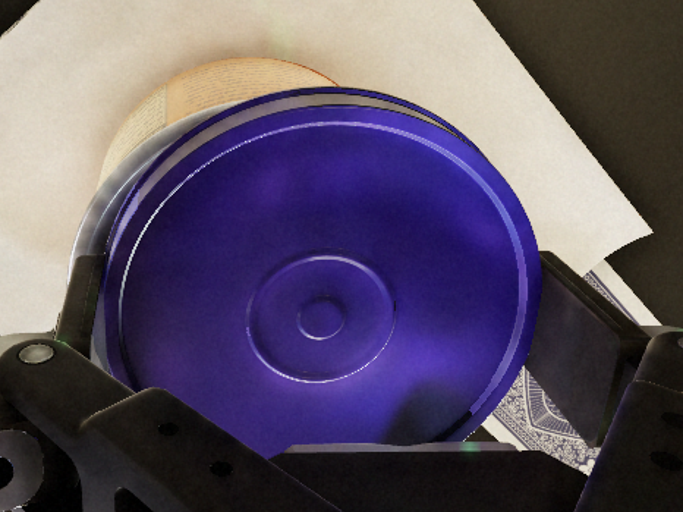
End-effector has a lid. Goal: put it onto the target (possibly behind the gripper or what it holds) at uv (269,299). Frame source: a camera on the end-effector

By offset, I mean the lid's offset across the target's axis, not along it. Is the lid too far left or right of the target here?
right
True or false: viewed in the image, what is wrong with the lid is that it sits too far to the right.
True
